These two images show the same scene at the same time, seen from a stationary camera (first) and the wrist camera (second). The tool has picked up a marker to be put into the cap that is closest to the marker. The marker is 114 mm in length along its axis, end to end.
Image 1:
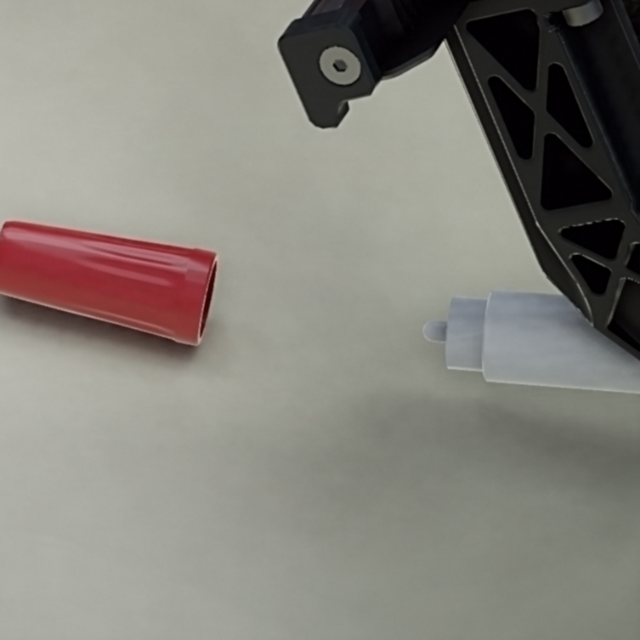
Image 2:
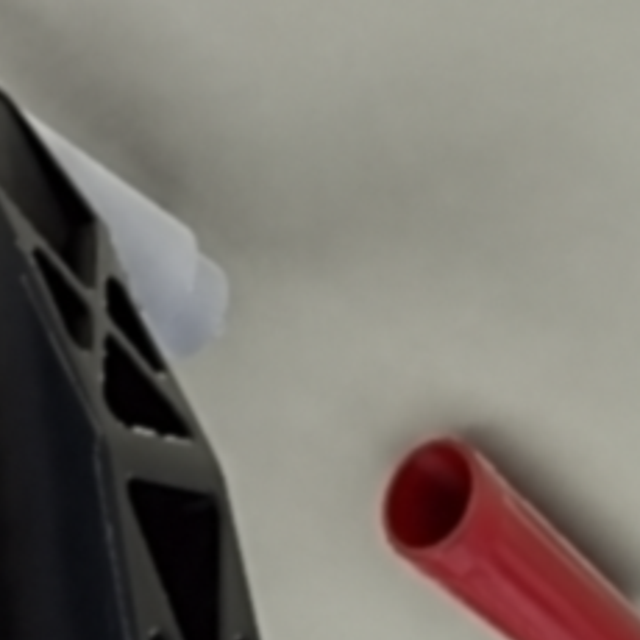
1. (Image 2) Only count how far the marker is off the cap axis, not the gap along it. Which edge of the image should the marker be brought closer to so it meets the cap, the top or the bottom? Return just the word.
top
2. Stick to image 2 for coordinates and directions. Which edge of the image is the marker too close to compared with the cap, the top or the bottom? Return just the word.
bottom
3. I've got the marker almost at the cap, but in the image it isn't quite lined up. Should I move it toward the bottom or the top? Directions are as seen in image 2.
top
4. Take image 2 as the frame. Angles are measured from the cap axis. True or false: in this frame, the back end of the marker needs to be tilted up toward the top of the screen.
True
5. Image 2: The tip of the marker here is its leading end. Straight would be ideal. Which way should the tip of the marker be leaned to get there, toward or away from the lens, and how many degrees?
Toward the lens, 8°
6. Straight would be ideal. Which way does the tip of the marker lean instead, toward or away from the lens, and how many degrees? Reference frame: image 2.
Away from the lens, 8°
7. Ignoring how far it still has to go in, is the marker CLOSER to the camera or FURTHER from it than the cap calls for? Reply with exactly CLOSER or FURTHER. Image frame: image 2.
CLOSER
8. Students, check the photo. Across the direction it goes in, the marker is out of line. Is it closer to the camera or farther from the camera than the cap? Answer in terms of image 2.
Closer
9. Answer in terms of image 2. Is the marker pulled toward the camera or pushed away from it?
pulled
